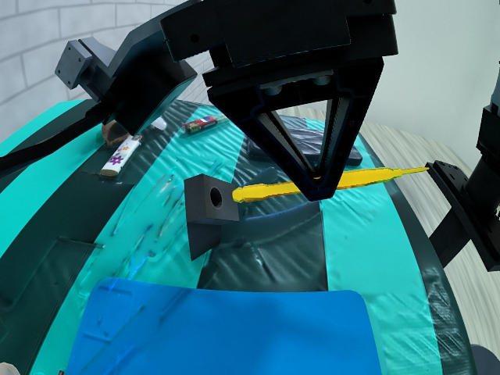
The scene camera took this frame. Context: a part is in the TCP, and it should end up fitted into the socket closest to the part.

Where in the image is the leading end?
(233, 195)
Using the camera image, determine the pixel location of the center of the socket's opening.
(216, 197)
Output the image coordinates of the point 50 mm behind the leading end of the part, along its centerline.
(318, 184)
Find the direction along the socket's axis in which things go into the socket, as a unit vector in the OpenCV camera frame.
[-0.87, 0.23, 0.43]
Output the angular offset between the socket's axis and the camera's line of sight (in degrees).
56°
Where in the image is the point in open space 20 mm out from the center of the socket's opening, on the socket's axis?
(244, 190)
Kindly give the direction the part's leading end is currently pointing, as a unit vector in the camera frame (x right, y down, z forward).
[-0.96, 0.14, 0.23]
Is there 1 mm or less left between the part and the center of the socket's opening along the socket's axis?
No
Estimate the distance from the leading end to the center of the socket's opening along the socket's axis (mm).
9.6 mm
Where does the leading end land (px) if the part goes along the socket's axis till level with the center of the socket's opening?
(220, 199)
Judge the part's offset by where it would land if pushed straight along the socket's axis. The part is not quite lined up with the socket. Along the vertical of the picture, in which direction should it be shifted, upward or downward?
Upward
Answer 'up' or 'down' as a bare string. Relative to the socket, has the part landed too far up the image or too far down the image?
down
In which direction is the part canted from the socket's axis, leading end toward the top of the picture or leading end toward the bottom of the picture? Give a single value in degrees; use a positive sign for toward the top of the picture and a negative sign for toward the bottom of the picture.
7
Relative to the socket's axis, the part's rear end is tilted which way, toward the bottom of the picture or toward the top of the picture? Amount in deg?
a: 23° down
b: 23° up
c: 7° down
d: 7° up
c
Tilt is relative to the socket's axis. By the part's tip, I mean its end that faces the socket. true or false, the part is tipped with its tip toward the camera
true
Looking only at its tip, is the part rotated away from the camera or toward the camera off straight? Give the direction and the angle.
Toward the camera, 12°
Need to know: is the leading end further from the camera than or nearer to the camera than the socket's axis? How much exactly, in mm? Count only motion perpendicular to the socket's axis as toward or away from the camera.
Further, 4.4 mm
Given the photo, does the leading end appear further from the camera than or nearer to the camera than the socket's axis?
Further
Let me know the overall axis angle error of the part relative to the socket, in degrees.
14°
